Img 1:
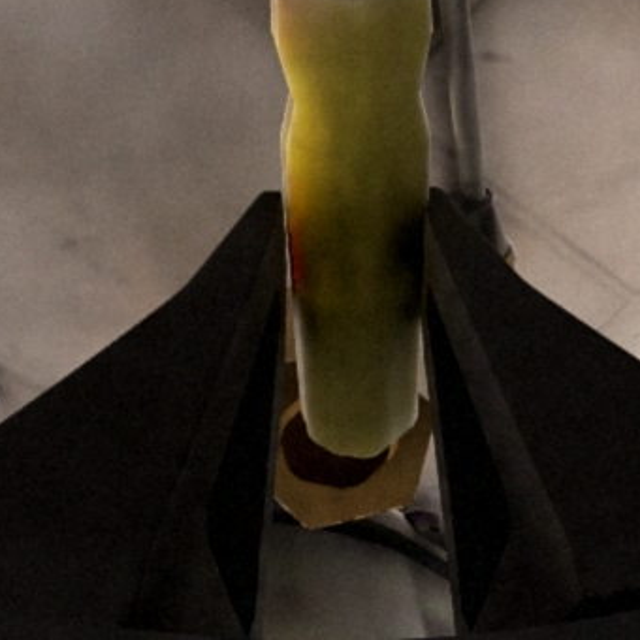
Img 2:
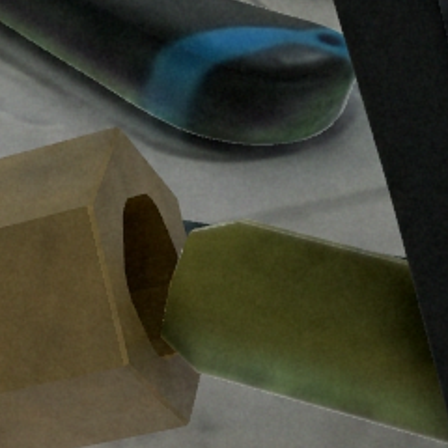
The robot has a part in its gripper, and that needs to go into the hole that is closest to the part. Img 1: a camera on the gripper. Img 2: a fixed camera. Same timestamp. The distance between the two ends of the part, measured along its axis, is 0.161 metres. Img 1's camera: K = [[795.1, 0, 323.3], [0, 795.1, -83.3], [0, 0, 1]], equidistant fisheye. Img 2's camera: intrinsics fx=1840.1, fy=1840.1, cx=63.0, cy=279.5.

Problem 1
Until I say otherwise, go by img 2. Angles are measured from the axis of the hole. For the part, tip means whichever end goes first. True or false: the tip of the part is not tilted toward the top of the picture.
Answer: False
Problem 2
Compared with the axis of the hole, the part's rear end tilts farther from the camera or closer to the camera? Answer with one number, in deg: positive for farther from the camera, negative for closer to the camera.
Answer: 12.2
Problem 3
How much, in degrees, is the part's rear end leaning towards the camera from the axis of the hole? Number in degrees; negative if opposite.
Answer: -12.2
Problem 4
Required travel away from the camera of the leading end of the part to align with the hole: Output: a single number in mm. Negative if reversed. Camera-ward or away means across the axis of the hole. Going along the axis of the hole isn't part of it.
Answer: 3.5
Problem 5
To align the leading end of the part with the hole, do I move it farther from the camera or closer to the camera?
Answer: farther
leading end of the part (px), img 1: [359, 432]
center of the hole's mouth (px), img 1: [338, 434]
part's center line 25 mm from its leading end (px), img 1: [359, 338]
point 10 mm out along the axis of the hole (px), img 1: [340, 428]
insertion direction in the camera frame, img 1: [-0.02, 0.70, 0.72]
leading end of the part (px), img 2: [170, 280]
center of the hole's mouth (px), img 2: [155, 275]
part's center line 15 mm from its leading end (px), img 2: [291, 314]
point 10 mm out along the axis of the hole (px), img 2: [231, 256]
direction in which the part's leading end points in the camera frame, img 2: [-0.95, -0.27, 0.15]
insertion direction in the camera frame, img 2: [-0.90, 0.22, 0.37]
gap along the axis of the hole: 2.9 mm
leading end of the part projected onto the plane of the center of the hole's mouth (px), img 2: [147, 285]
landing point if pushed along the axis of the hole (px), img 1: [358, 434]
